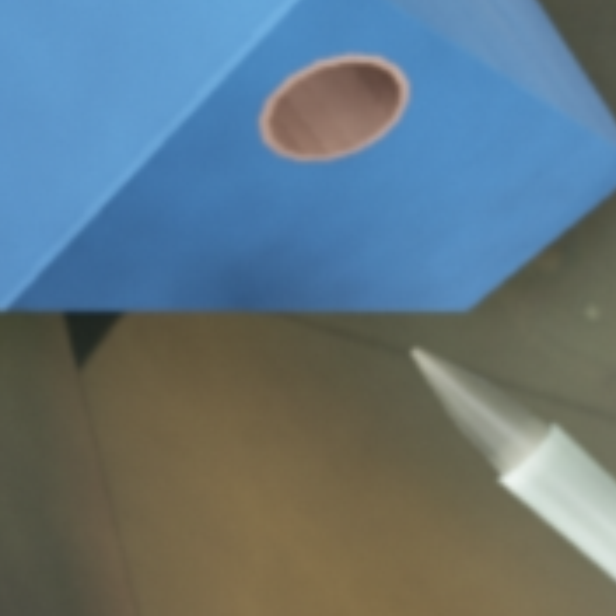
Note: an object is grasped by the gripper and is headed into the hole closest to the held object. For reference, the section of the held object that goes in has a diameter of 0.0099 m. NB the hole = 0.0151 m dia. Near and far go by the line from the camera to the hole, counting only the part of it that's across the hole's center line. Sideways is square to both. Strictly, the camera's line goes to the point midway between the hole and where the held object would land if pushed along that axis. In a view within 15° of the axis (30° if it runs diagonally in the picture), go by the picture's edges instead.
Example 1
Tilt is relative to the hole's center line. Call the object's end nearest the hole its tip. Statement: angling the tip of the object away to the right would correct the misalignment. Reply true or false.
true

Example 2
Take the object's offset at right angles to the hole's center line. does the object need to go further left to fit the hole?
no

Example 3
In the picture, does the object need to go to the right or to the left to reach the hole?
It needs to go to the right.

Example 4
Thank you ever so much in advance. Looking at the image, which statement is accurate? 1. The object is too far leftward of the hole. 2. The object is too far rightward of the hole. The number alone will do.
1

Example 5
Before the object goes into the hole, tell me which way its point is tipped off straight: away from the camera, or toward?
Toward

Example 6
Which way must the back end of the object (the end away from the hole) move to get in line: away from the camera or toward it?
Toward it

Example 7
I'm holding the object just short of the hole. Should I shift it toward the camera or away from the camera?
I should shift it away from the camera.

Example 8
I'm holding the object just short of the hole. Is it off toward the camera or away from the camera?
It's off toward the camera.

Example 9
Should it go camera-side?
No.
